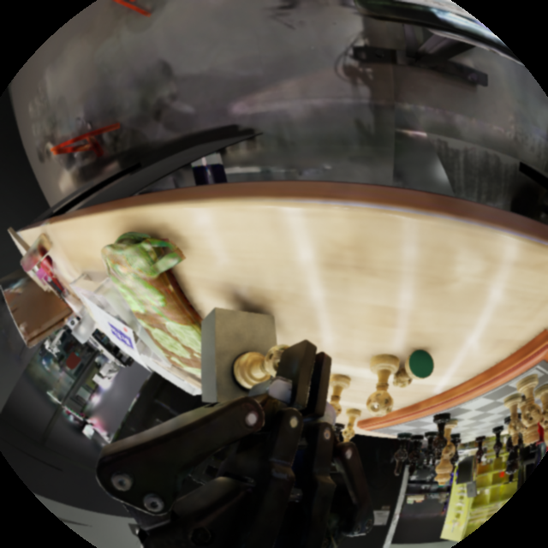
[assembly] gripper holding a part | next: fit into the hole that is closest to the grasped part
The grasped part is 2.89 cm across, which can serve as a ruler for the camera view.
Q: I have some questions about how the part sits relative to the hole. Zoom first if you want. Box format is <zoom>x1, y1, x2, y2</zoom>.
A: <zoom>210, 320, 310, 420</zoom>
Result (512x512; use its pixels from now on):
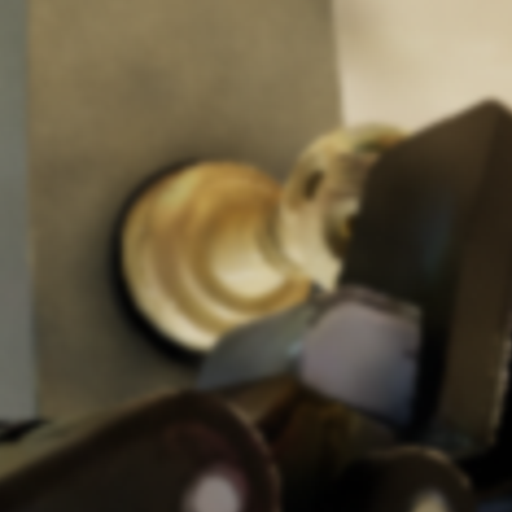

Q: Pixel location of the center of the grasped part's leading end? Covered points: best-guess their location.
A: [209, 258]

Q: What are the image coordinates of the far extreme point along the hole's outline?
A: [300, 248]

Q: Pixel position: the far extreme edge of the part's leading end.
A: [286, 240]

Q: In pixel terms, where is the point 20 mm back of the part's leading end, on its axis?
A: [278, 240]

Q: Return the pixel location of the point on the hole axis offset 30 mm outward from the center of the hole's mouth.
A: [317, 244]

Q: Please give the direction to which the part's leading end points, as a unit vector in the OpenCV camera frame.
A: [-0.56, 0.47, 0.68]

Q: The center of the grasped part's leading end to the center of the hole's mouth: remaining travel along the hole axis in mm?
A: 2.5 mm

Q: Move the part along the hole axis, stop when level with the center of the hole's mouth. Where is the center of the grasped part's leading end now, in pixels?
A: [201, 260]

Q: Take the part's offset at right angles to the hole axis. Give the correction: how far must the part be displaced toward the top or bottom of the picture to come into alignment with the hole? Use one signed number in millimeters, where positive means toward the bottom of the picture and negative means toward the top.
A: +1.8 mm

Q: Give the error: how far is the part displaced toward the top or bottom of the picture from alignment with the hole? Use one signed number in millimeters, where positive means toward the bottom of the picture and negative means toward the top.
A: -1.8 mm

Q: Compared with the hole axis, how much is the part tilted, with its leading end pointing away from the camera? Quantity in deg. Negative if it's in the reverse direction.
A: -1

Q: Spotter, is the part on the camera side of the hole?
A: Yes
